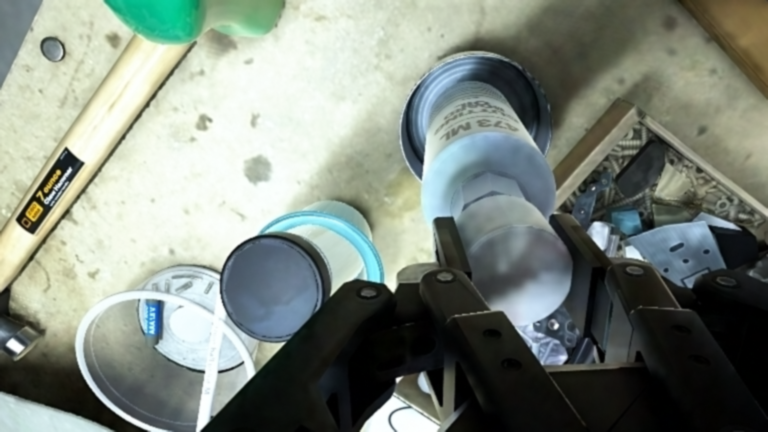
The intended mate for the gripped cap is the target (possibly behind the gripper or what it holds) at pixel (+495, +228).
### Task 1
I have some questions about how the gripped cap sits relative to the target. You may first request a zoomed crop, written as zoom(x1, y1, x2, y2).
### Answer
zoom(400, 130, 570, 300)
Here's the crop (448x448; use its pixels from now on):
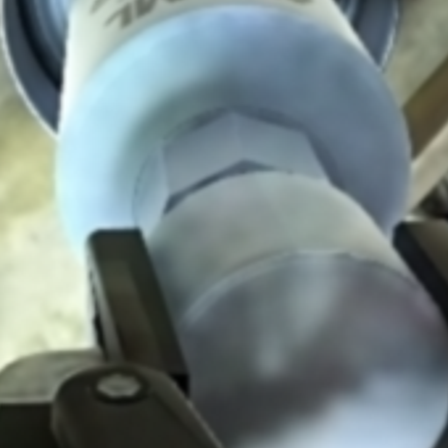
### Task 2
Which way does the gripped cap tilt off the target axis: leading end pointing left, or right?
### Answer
left
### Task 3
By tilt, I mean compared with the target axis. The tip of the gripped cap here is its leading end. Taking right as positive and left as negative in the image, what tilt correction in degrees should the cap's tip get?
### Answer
6°
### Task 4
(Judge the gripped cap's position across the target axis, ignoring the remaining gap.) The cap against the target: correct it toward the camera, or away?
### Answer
toward the camera
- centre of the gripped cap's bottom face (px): [259, 294]
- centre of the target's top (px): [250, 260]
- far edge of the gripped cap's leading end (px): [285, 405]
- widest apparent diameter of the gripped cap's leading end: 266 px
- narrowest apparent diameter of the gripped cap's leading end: 234 px
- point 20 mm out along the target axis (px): [267, 330]
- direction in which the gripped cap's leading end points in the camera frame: [0.00, -0.37, 0.93]
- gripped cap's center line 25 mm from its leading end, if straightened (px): [282, 392]
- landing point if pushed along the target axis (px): [254, 274]
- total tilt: 6°
